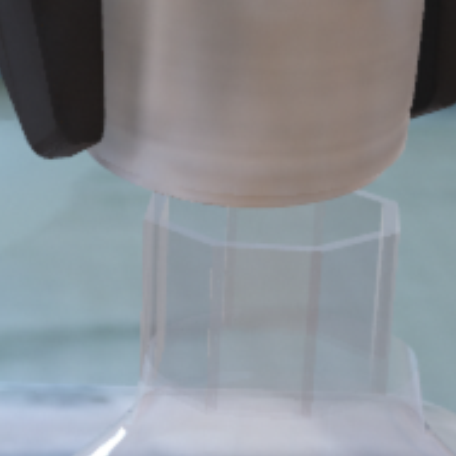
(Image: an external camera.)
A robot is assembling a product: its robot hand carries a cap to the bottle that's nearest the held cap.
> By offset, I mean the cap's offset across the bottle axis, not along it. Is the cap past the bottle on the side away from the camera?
No
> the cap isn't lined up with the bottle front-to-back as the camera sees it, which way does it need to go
back, away from the camera
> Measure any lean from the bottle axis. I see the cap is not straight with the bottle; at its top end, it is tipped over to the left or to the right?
It is tipped to the right.
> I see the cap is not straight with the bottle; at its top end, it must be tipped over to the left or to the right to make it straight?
It must be tipped to the left.
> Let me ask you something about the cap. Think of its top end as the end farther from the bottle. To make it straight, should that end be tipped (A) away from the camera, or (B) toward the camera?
A
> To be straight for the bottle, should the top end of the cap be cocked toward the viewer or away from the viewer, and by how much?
Away from the viewer, 9°
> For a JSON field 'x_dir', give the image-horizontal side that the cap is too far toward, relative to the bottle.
left
